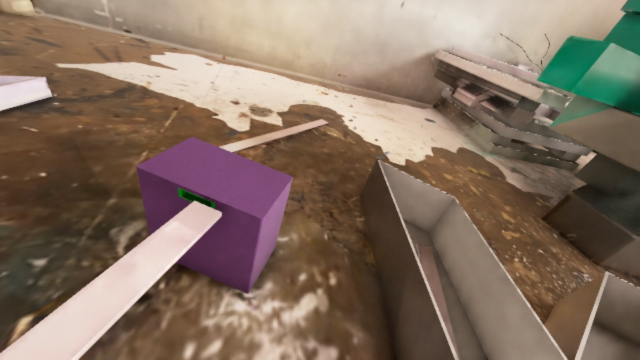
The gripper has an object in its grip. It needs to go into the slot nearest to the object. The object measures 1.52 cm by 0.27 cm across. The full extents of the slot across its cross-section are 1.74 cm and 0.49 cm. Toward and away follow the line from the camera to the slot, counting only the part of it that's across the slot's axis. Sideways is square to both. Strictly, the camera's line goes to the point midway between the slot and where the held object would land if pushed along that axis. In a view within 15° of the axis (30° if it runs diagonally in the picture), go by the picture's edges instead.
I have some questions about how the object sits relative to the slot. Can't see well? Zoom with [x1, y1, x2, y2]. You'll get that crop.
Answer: [80, 170, 270, 360]
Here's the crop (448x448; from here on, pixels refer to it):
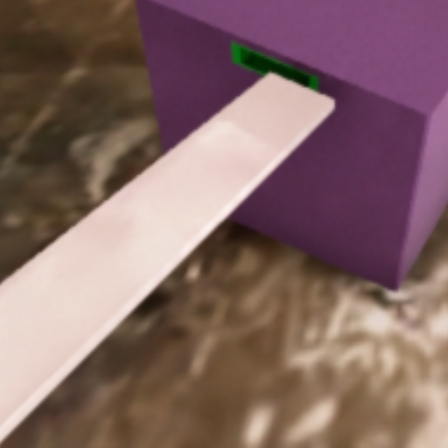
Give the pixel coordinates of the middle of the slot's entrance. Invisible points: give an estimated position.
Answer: (274, 69)
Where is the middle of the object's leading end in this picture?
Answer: (302, 90)
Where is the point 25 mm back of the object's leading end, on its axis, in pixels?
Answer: (211, 170)
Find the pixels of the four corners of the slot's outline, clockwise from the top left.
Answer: (239, 47), (309, 76), (309, 92), (241, 63)
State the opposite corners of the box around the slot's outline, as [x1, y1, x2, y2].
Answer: [239, 47, 309, 92]
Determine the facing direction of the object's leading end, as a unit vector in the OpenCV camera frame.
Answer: [0.25, -0.46, 0.85]
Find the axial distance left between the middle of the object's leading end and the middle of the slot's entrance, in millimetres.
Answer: 5
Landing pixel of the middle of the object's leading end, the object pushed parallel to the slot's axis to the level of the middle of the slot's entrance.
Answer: (316, 76)
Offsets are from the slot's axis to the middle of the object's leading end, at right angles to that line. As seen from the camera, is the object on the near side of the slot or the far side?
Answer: near
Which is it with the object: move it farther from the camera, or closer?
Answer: Move it farther from the camera, 8 mm.
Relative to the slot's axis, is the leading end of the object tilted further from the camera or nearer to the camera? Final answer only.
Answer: further
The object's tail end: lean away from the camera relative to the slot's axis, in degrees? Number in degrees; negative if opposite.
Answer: -2
